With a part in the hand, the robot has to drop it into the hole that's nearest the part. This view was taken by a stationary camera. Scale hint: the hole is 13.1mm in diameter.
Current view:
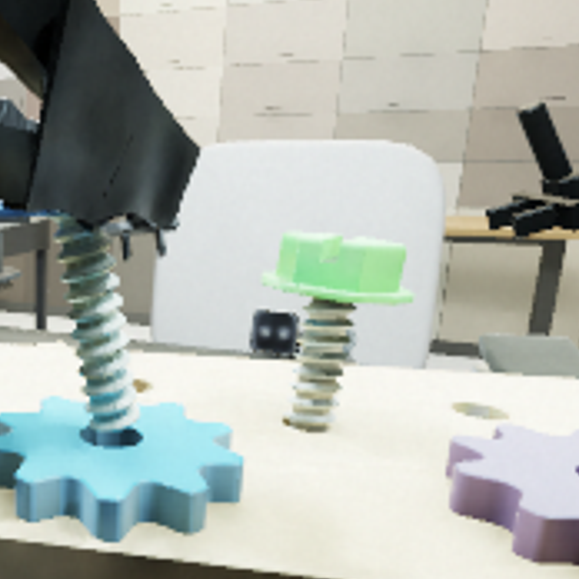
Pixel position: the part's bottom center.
[115, 423]
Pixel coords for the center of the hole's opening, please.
[111, 434]
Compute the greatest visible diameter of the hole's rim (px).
64 px
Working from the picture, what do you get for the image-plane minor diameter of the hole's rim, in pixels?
25 px
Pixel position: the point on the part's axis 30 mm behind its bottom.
[91, 284]
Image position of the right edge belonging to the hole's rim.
[143, 436]
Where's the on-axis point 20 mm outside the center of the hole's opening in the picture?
[114, 343]
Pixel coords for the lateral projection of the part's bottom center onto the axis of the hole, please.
[111, 420]
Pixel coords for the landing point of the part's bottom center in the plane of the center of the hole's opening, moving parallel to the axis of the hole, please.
[114, 438]
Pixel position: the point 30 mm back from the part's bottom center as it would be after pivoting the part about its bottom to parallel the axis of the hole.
[120, 280]
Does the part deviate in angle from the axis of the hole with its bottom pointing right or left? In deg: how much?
right, 11°
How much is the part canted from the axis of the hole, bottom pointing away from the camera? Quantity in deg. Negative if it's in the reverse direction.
+4
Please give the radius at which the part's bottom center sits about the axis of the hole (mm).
1.9 mm
